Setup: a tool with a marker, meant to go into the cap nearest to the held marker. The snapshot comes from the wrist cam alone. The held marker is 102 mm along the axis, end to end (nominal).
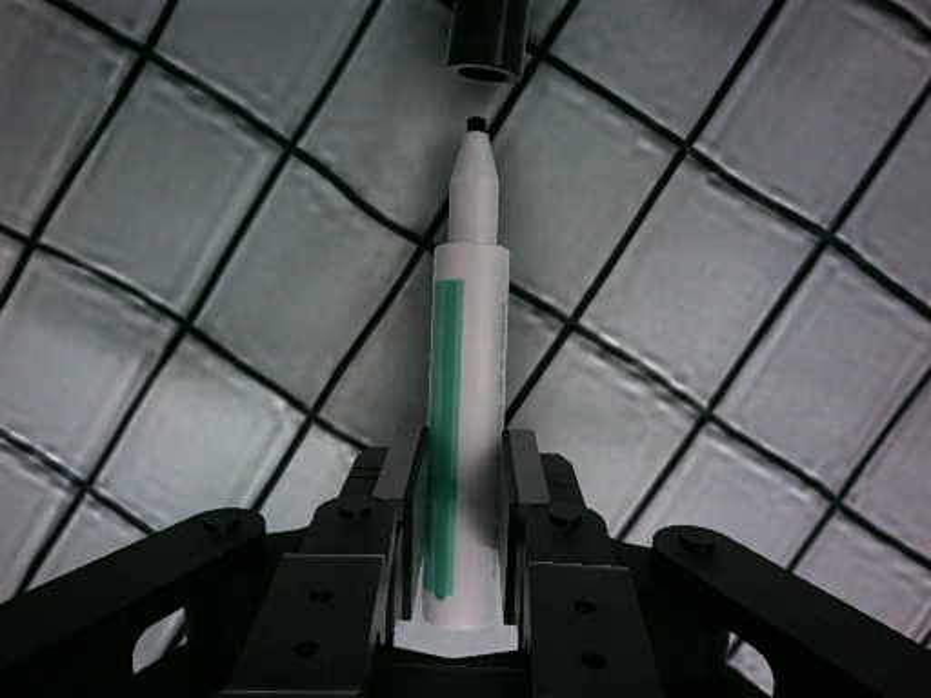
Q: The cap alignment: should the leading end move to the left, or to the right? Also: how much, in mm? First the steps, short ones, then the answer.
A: Leading end at (476, 120), cap at (483, 74)
Gap along the axis ≈ 8.7 mm
Pushed straight in, it lands at (482, 77)
Its miss has a component of 0.8 px to the left
Scale that way ≈ 4.88 px/mm
Offset = 0.8 / 4.88 = 0.2 mm
Answer: 0.2 mm right
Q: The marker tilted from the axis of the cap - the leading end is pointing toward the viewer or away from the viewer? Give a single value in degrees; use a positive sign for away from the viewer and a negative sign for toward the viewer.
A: 11
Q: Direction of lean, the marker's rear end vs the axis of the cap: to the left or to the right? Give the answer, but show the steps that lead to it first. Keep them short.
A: Leading end at (476, 120)
50 mm back along its center line: (468, 360)
If it were straight, that would be at (447, 357)
The difference has a component of 20.4 px to the right
At about 4.78 px/mm, that's 20.4 / 4.78 = 4.3 mm
Its rear end leans asin(4.3 / 50) = 5° that way, so its leading end points to the left
Answer: right
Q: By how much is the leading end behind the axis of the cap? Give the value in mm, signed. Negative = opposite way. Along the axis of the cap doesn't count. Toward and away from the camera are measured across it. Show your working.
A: Leading end at (476, 120), cap at (483, 74)
Gap along the axis ≈ 8.7 mm
Pushed straight in, it lands at (482, 77)
Its miss has a component of 2.3 px away from the viewer
Scale that way ≈ 1.16 px/mm
Offset = 2.3 / 1.16 = 2.0 mm
Answer: 2.0
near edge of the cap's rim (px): (483, 68)
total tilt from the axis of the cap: 12 degrees
